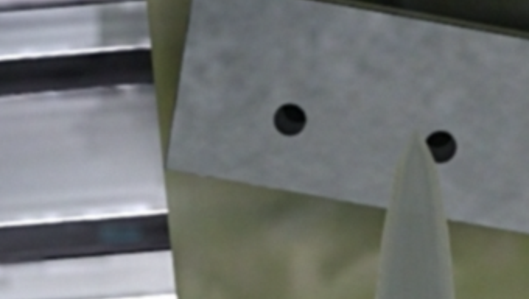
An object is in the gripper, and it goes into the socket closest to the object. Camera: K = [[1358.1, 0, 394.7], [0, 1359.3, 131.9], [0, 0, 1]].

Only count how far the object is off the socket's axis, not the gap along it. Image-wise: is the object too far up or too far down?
Too far up
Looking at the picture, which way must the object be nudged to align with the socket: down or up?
Down
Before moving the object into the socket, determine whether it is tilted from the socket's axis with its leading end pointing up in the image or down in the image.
Up
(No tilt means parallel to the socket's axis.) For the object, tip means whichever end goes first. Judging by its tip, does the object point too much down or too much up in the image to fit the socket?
up
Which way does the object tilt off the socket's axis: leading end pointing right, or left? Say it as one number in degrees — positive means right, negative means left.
1
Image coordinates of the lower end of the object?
[416, 133]
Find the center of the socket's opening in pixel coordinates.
[440, 147]
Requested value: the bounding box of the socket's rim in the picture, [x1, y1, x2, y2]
[423, 130, 456, 163]
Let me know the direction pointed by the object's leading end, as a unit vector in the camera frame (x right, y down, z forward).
[0.02, -0.21, 0.98]
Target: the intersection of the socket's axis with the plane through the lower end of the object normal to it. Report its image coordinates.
[441, 152]
